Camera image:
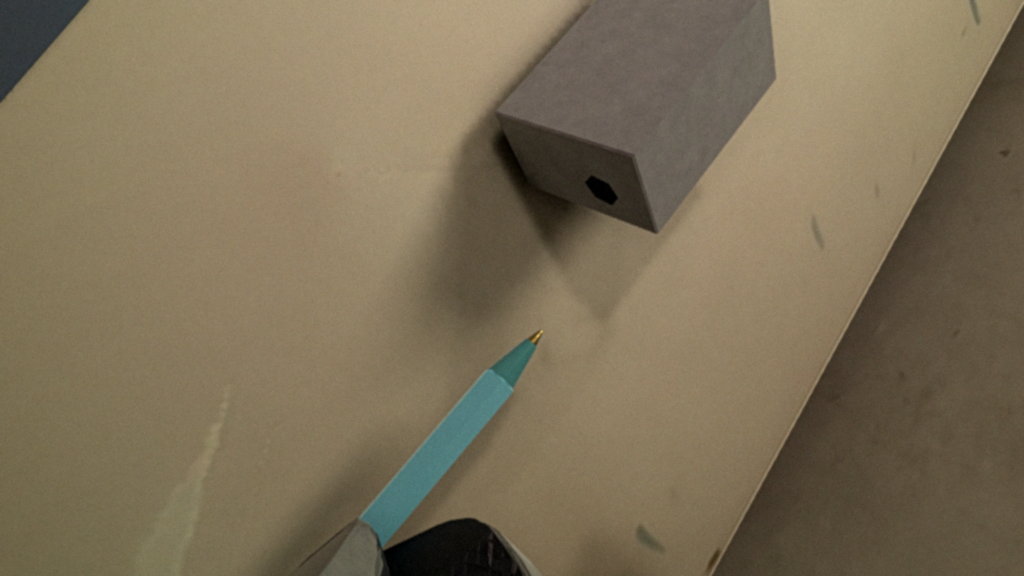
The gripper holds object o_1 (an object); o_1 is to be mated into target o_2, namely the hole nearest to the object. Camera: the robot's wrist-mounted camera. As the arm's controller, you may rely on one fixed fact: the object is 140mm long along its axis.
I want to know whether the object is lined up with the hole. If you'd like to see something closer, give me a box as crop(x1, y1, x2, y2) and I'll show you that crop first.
crop(340, 70, 780, 510)
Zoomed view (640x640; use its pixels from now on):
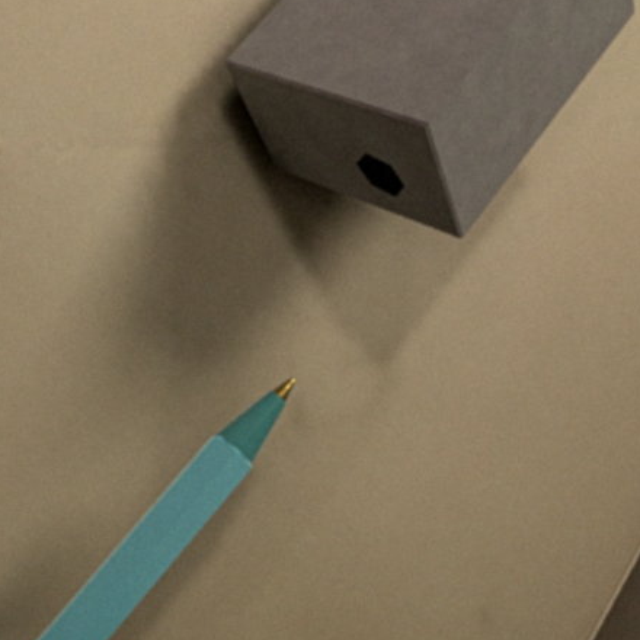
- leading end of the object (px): [293, 379]
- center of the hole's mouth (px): [380, 175]
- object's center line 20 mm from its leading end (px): [204, 484]
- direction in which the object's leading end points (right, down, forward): [0.64, -0.73, 0.23]
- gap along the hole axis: 32.4 mm
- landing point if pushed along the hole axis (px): [417, 220]
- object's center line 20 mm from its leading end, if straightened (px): [208, 487]
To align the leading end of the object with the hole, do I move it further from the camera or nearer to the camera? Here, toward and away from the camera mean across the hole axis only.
nearer
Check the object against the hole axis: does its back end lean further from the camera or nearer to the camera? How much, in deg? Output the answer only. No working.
3° further
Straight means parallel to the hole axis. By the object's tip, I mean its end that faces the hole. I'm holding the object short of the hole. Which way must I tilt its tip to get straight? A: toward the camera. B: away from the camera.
B
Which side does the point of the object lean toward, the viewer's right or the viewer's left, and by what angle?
The viewer's right, 2°
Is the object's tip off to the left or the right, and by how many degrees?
The right, 2°
